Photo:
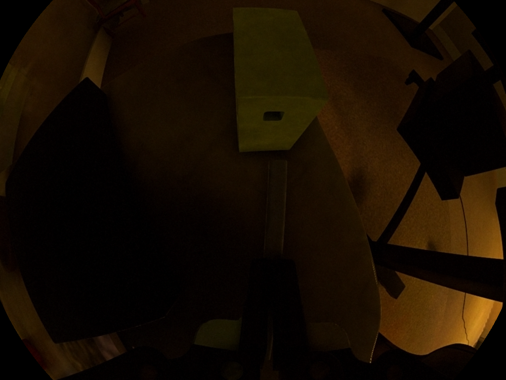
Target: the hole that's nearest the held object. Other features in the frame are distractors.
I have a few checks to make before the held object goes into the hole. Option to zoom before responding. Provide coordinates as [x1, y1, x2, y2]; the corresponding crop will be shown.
[200, 50, 370, 220]
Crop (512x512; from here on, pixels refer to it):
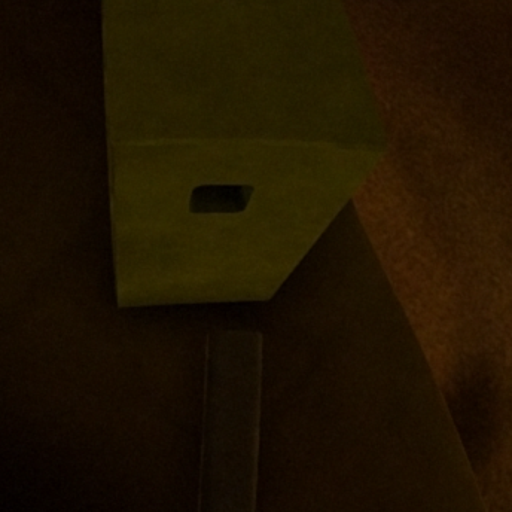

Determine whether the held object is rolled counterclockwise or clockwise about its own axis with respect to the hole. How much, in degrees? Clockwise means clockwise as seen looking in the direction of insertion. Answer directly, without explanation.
5° counterclockwise

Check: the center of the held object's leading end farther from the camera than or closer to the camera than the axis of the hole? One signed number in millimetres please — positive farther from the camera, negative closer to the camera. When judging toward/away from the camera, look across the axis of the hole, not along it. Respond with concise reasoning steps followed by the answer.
Leading end at [233, 336], hole at [220, 199]
Gap along the axis ≈ 15.9 mm
Pushed straight in, it lands at [221, 228]
Its miss has a component of 28.8 px farther from the camera
Scale that way ≈ 3.21 px/mm
Offset = 28.8 / 3.21 = 9.0 mm
=> 9.0

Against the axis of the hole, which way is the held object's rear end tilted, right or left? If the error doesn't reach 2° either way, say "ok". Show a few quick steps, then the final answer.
Leading end at [233, 336]
20 mm back along its center line: [226, 487]
If it were straight, that would be at [247, 487]
The difference has a component of 20.7 px left
At about 7.69 px/mm, that's 20.7 / 7.69 = 2.7 mm
Its rear end leans asin(2.7 / 20) = 8° that way, so its leading end points right
=> left

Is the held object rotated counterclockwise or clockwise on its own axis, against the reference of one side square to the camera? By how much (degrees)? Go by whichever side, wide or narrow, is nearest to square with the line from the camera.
6° clockwise

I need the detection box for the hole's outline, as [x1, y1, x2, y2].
[186, 184, 256, 213]

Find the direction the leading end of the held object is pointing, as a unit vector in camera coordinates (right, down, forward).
[0.06, -1.00, 0.08]
